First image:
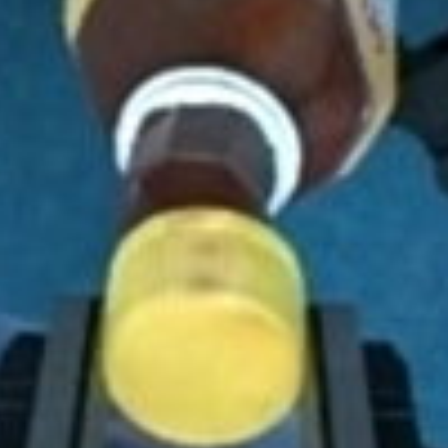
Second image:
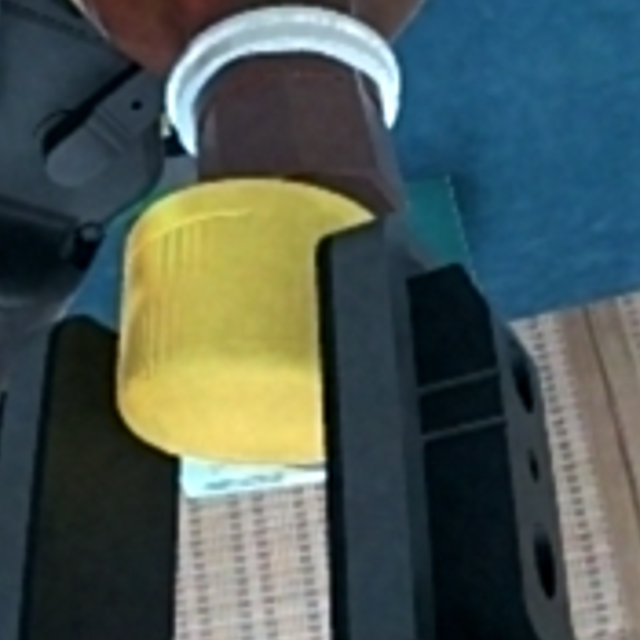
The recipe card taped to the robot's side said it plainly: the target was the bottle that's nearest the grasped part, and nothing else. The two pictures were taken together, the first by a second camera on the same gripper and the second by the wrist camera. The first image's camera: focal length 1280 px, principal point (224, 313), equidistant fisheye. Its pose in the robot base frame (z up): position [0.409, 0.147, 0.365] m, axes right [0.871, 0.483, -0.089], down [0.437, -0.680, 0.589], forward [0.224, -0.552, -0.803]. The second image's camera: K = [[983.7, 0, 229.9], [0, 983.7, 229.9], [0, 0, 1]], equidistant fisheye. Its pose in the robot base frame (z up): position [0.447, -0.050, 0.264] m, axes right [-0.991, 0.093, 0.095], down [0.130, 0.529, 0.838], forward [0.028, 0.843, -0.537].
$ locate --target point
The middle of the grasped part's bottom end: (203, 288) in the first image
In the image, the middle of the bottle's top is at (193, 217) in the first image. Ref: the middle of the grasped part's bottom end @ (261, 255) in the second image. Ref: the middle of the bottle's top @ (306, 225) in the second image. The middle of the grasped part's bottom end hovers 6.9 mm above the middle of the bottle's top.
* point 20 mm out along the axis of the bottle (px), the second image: (331, 379)
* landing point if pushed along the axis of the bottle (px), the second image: (255, 203)
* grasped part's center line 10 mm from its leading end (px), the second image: (262, 336)
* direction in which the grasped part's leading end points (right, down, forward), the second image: [0.01, -0.83, 0.56]
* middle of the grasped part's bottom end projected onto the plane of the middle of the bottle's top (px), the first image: (207, 262)

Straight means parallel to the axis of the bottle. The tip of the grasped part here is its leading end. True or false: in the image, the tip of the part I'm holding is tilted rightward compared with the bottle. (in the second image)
True

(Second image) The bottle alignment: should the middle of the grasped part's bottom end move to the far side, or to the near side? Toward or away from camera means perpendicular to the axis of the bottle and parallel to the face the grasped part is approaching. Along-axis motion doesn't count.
far side

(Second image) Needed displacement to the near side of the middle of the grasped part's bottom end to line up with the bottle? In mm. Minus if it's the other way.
-6.2
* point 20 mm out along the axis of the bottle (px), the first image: (177, 294)

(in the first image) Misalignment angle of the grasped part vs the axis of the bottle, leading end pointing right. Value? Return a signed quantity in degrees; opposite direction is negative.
-4.9

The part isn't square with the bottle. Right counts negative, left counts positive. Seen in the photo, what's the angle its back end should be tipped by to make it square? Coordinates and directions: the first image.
4.9°
